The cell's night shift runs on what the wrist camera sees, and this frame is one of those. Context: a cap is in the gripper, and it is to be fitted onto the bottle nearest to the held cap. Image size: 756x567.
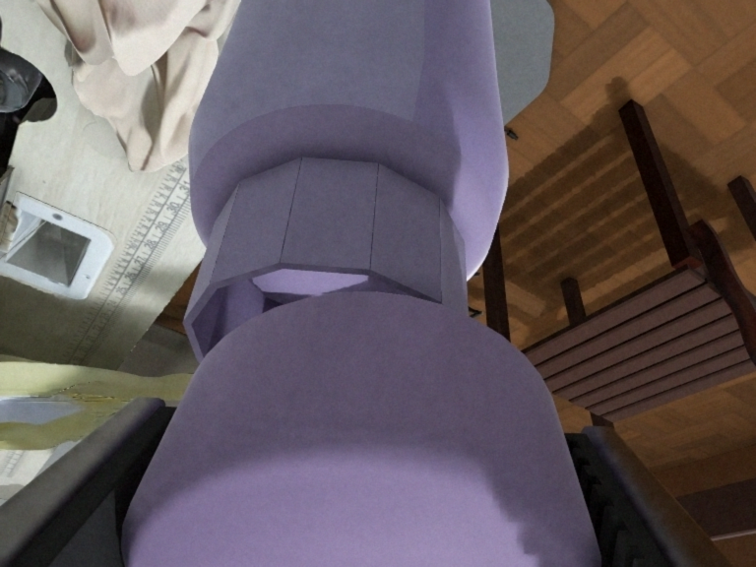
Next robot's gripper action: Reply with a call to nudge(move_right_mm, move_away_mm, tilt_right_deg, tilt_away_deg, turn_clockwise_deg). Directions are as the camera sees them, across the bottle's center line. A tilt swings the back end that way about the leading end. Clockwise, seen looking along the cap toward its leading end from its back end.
nudge(-8.2, 3.9, 1, 20, 0)
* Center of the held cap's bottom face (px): [369, 440]
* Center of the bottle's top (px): [327, 353]
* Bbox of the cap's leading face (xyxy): [188, 286, 554, 550]
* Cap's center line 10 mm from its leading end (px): [365, 495]
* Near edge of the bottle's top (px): [330, 263]
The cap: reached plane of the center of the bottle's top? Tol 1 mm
No
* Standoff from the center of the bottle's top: 17.0 mm
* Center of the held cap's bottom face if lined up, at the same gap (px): [315, 445]
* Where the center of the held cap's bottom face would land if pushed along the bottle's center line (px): [375, 345]
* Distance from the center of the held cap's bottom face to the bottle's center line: 9.1 mm
